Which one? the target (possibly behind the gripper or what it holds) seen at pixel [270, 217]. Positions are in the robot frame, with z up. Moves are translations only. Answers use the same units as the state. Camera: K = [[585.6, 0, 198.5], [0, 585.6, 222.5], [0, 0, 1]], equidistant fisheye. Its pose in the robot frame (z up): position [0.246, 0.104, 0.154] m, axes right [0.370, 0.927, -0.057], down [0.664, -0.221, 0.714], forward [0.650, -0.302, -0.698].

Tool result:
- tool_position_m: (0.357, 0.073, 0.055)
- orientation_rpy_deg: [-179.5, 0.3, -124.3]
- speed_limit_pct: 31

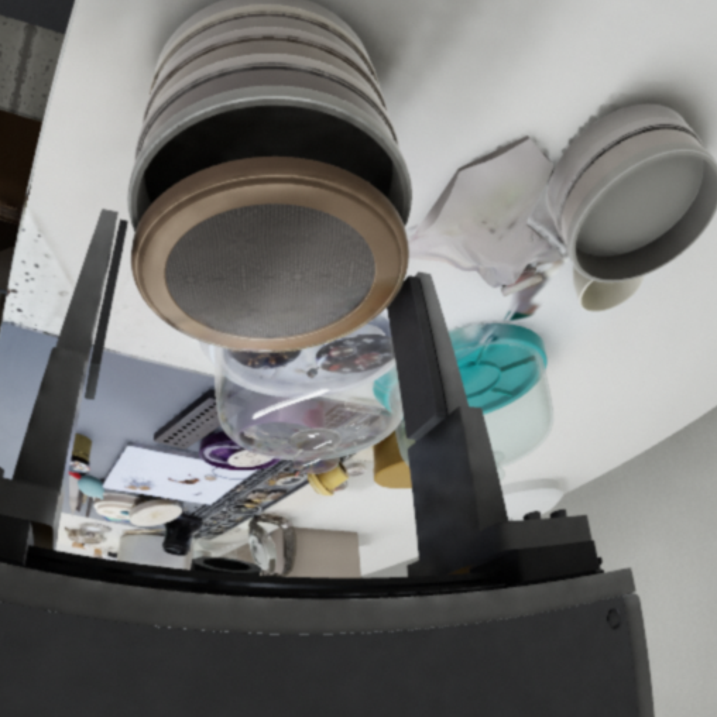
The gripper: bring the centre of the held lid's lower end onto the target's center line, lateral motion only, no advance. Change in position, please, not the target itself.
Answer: (-0.015, 0.005, 0.000)
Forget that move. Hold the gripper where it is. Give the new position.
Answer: (0.357, 0.073, 0.055)
